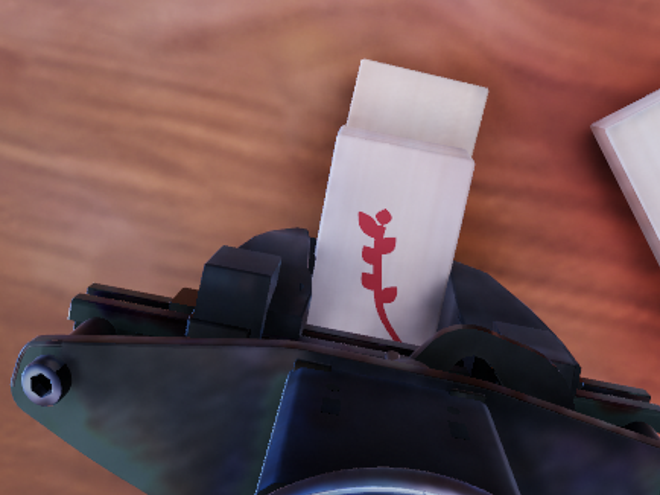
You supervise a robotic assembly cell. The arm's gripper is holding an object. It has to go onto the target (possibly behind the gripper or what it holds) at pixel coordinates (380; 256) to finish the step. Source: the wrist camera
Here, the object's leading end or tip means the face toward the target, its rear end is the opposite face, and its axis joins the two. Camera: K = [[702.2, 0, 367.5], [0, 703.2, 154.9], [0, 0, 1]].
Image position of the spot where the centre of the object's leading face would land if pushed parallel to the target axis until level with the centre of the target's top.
(378, 257)

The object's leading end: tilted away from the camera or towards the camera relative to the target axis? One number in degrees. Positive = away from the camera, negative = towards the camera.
-3

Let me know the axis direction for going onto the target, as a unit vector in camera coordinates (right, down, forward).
[0.03, -0.12, 0.99]

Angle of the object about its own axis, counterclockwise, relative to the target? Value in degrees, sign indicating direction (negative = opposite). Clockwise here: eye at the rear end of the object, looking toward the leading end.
2

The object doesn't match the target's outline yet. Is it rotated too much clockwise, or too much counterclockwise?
It's rotated too much counterclockwise.

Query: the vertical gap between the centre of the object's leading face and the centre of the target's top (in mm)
4.0 mm

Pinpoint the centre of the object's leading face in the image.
(378, 261)

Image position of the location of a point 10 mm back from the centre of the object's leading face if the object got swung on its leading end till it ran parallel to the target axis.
(377, 273)
